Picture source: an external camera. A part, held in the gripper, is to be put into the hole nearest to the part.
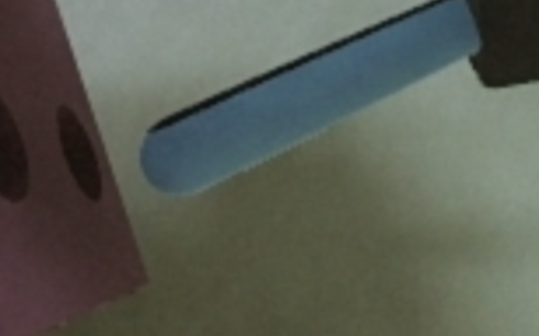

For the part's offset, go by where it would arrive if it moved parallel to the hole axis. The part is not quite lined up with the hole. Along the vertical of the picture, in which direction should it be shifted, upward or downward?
Upward

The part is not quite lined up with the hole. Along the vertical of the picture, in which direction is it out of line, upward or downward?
Downward

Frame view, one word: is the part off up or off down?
down

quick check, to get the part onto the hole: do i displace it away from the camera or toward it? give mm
toward the camera, 5 mm

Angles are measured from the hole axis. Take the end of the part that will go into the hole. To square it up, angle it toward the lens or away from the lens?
Toward the lens

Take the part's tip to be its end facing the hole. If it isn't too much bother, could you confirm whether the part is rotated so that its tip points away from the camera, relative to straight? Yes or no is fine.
Yes

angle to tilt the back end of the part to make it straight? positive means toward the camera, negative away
-8°

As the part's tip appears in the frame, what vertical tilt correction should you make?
Tip tilted up

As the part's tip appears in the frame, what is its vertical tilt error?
Tip tilted down
